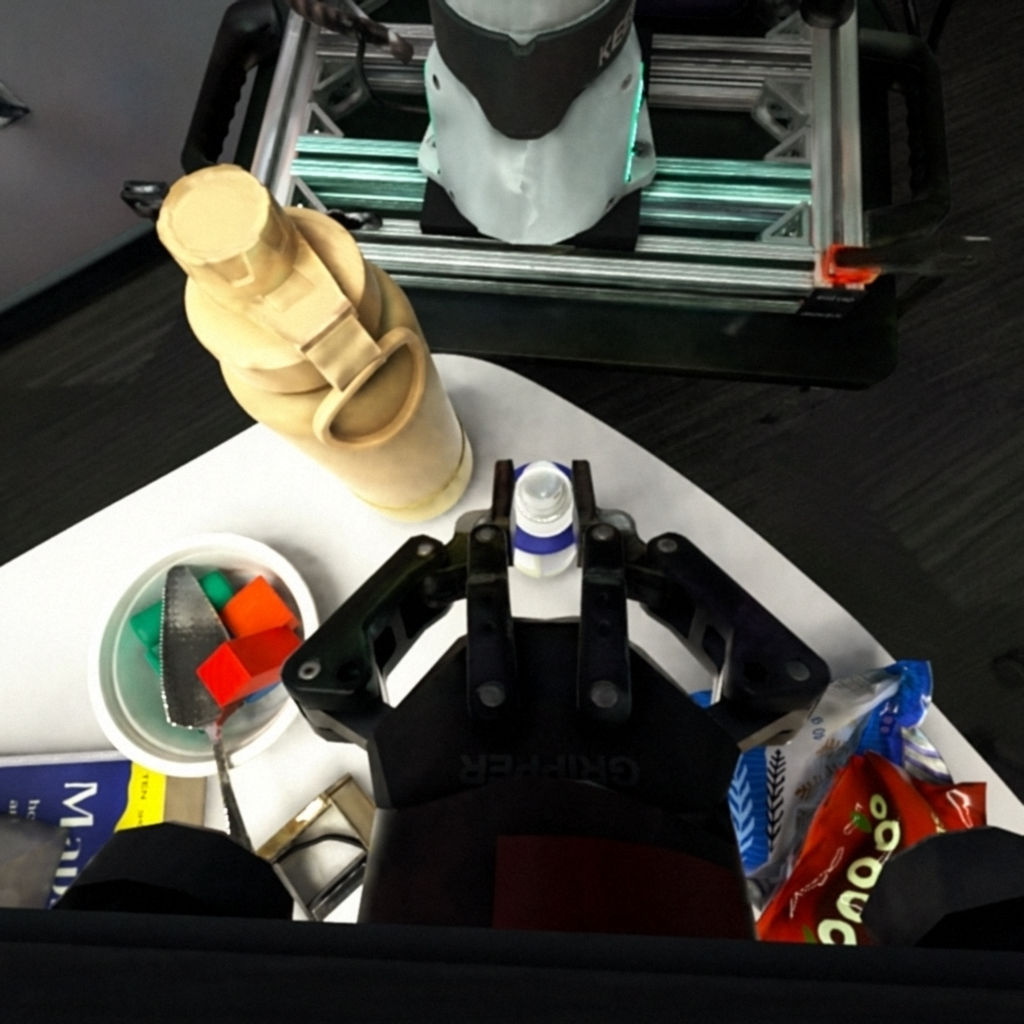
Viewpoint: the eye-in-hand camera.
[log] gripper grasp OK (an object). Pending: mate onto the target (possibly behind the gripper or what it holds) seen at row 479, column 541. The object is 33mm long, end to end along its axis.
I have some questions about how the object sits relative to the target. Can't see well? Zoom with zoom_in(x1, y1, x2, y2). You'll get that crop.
zoom_in(440, 410, 610, 580)
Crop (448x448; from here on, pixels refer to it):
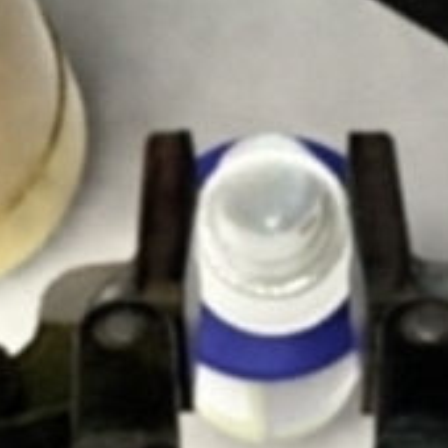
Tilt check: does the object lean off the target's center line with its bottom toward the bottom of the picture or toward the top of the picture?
up
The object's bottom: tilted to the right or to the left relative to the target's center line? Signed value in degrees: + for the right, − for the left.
1
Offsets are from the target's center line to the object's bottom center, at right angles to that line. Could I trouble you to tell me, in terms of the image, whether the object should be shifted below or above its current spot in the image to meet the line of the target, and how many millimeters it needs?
Above, 11.6 mm
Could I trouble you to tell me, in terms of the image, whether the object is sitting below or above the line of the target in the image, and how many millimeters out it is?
Below, 11.6 mm
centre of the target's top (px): [268, 183]
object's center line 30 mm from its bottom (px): [272, 224]
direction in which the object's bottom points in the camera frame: [0.06, 0.09, 0.99]
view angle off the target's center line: 16 degrees
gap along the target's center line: 4.2 mm
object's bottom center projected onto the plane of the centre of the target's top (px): [272, 252]
